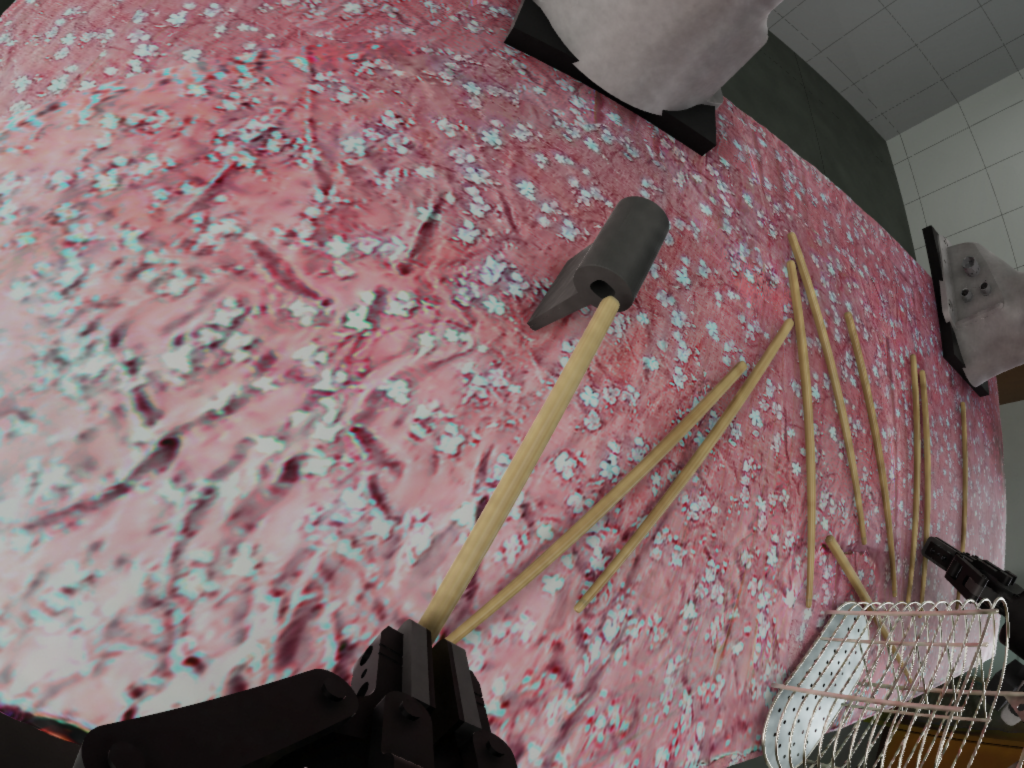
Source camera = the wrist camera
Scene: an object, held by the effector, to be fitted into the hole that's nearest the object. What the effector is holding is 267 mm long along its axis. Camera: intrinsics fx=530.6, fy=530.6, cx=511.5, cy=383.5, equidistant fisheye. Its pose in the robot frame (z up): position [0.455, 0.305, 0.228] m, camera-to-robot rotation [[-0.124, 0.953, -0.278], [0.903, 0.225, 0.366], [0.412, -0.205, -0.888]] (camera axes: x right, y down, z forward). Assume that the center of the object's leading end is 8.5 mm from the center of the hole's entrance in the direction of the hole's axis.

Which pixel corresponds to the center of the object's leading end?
[612, 299]
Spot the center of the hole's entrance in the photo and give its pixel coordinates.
[602, 289]
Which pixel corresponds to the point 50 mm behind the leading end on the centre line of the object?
[557, 402]
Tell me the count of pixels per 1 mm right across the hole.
2.4
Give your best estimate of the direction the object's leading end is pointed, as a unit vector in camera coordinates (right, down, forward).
[0.47, -0.78, 0.41]
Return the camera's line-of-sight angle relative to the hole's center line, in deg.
53°
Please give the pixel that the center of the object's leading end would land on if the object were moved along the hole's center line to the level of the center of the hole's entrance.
[620, 284]
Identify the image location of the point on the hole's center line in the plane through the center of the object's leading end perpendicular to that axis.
[594, 304]
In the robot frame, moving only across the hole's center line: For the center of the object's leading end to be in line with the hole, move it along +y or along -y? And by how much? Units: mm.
-y, 2.1 mm
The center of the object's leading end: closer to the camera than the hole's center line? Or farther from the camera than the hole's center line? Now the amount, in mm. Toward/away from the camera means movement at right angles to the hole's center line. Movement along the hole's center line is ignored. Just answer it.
Closer, 8.7 mm
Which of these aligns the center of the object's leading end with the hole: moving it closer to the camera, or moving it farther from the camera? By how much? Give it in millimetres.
Farther, 8.7 mm
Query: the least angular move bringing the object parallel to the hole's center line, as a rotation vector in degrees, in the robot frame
[0, 0, 0]
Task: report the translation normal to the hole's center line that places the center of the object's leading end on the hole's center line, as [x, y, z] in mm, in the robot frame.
[-1.0, -2.1, -10.0]
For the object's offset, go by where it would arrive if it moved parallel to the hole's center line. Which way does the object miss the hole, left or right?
right
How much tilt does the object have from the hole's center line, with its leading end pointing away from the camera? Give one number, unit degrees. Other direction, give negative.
0
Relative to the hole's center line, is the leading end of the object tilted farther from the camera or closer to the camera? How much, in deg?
0°
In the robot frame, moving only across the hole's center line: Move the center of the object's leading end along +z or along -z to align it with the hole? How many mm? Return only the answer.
-z, 10.0 mm
